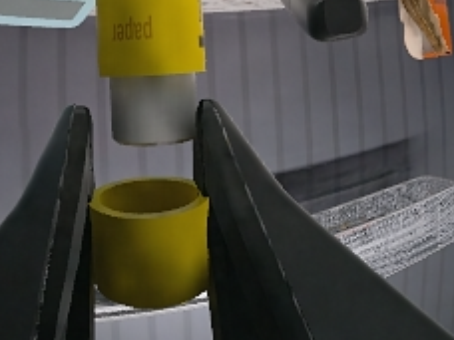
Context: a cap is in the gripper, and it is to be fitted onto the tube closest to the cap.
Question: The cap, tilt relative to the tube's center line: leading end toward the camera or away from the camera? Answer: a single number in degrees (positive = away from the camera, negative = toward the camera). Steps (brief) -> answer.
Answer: Leading end at (148, 195)
20 mm back along its center line: (153, 272)
If it were straight, that would be at (153, 276)
The difference has a component of 3.4 px away from the camera
At about 1.78 px/mm, that's 3.4 / 1.78 = 1.9 mm
Its rear end leans asin(1.9 / 20) = 5° that way, so its leading end points toward the camera
Answer: -5

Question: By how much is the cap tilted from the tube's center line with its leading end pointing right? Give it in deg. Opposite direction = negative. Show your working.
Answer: Leading end at (148, 195)
20 mm back along its center line: (153, 272)
If it were straight, that would be at (153, 276)
The difference has a component of 1.0 px right
At about 4.63 px/mm, that's 1.0 / 4.63 = 0.2 mm
Its rear end leans asin(0.2 / 20) = 1° that way, so its leading end points left
Answer: -1

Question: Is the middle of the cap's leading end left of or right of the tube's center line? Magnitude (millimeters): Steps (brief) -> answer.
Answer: Leading end at (148, 195), tube at (155, 139)
Gap along the axis ≈ 10.9 mm
Pushed straight on, it lands at (146, 146)
Its miss has a component of 9.5 px left
Scale that way ≈ 4.6 px/mm
Offset = 9.5 / 4.6 = 2.1 mm
Answer: Left, 2.1 mm

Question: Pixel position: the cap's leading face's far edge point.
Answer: (148, 176)

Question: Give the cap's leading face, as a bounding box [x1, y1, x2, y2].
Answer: [87, 176, 210, 218]

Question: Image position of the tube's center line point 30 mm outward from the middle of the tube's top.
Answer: (161, 257)
